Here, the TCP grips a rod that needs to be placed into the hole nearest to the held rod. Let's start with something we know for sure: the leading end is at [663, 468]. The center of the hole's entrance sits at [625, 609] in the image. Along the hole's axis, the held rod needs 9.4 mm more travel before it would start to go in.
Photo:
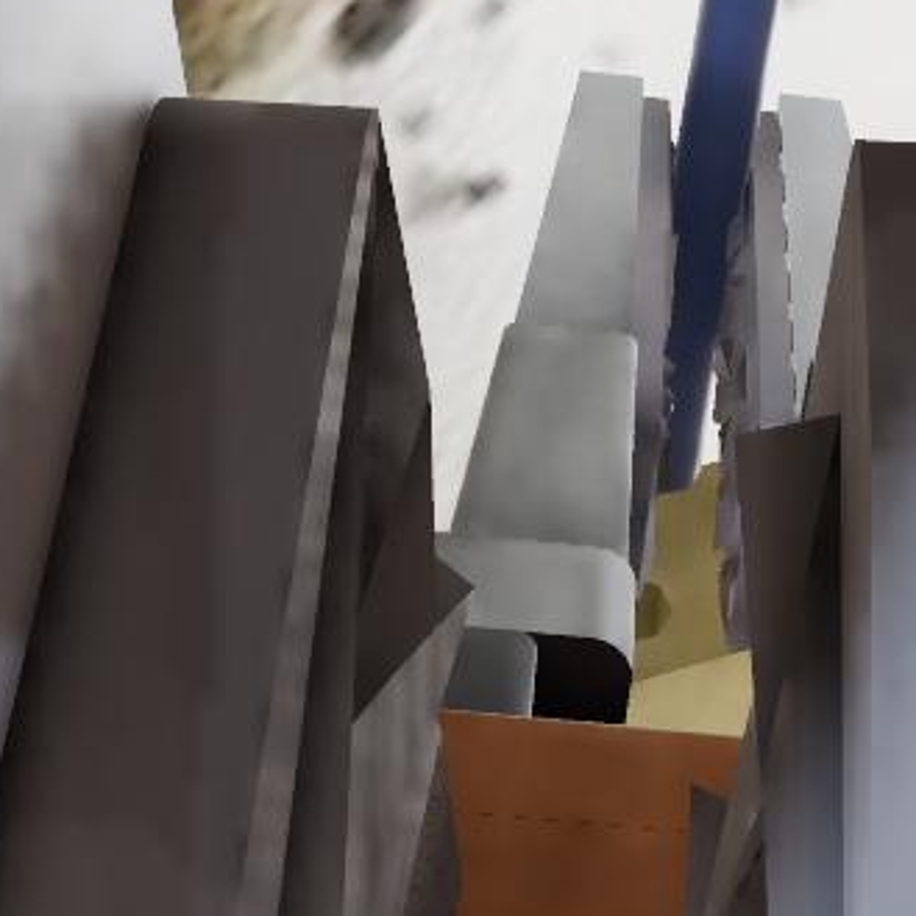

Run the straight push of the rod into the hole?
Not yet. Tilt the rod's back end 5° to the left, pivoting on its leading end. Move the rod 2.2 mm to the left and 4.0 mm nearer to the camera. Then push it straight in.
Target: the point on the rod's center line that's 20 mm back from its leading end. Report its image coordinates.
[699, 239]
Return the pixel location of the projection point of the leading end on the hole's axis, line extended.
[629, 508]
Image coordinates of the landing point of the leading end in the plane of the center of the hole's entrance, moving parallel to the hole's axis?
[658, 568]
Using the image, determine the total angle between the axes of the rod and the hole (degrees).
5°
